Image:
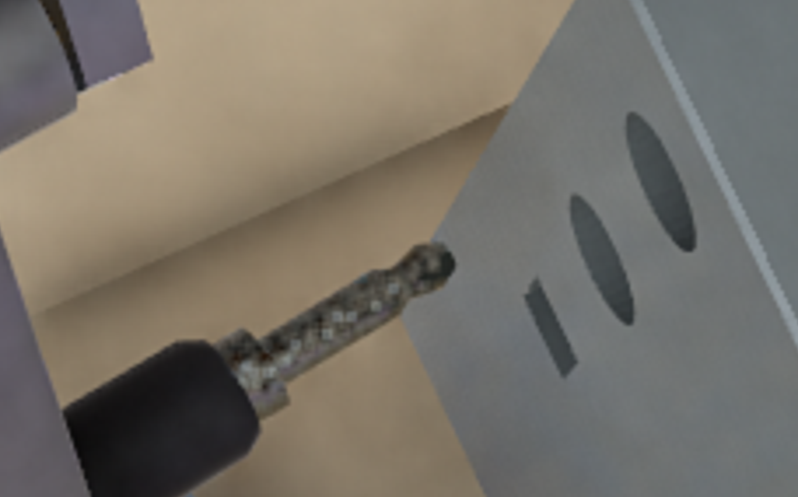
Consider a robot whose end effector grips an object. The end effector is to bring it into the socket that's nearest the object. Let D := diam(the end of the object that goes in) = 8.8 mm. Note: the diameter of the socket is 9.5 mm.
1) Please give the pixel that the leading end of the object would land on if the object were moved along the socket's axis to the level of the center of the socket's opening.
[586, 193]
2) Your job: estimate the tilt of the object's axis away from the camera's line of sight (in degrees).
76°
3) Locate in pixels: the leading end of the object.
[450, 253]
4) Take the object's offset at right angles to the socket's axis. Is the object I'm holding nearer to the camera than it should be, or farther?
It's nearer than it should be.
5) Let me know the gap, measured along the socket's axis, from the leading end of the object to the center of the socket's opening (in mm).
9.9 mm
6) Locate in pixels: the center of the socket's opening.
[601, 259]
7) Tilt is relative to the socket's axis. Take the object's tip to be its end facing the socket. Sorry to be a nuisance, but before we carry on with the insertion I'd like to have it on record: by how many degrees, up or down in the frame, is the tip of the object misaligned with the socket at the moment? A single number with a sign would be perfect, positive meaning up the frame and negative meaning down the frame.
+7°
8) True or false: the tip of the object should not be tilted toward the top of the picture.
True
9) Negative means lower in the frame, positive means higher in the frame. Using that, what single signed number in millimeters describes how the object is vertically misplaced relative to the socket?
+4.4 mm
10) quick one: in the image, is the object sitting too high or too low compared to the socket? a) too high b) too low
a
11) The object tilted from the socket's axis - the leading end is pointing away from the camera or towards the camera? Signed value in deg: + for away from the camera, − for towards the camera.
2
